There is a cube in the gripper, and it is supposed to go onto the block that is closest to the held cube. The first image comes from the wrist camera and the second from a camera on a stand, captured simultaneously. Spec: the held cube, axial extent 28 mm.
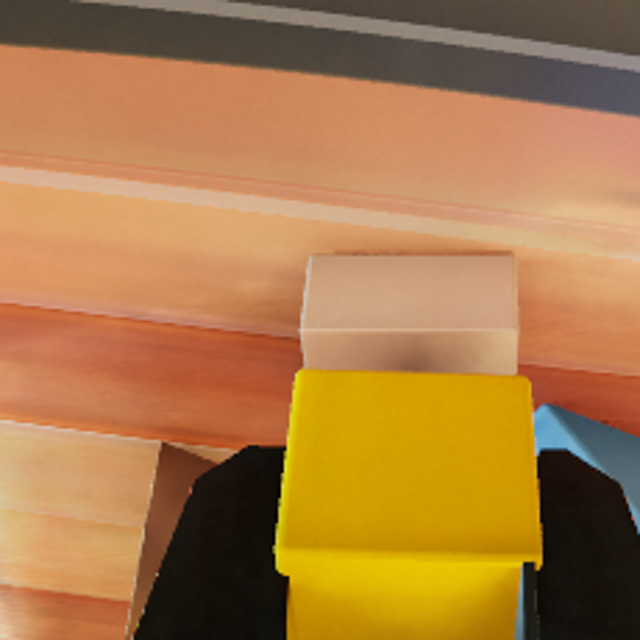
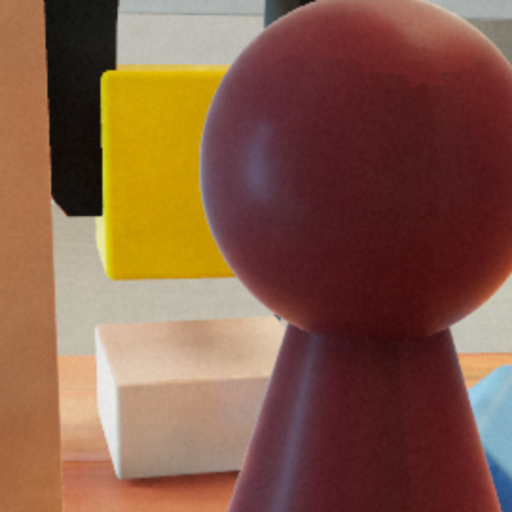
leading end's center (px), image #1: [410, 445]
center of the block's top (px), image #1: [411, 400]
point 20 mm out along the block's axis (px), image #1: [406, 523]
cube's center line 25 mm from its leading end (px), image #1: [406, 608]
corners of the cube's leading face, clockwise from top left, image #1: [295, 363], [531, 371], [512, 516], [305, 510]
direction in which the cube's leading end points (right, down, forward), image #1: [0.00, -0.66, 0.75]
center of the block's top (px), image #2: [201, 346]
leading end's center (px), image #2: [198, 263]
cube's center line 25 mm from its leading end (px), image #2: [196, 90]
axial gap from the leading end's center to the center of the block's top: 11.3 mm
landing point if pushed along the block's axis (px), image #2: [199, 336]
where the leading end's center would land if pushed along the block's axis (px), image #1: [413, 377]
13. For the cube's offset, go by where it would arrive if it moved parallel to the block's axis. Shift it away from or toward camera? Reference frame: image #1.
Away
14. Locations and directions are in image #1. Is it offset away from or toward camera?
Toward
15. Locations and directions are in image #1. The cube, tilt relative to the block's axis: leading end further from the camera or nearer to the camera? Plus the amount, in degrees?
further, 6°
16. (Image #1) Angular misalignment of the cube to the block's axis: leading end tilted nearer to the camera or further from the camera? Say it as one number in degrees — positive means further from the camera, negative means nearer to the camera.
+6
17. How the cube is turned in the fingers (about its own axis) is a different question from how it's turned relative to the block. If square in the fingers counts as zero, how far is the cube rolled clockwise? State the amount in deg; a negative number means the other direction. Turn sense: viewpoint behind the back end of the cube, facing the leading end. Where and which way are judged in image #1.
+2
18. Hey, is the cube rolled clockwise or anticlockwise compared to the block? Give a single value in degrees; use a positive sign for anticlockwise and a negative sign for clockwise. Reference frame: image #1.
-3
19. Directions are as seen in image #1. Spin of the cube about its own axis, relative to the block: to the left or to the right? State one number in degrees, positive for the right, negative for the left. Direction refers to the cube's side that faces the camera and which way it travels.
+3
